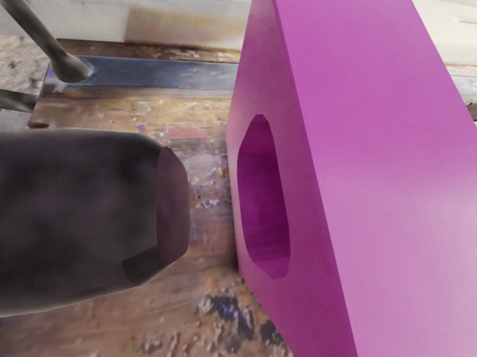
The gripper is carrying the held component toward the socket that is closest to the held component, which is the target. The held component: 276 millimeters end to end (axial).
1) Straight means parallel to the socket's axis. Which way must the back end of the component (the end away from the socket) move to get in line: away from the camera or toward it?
Toward it
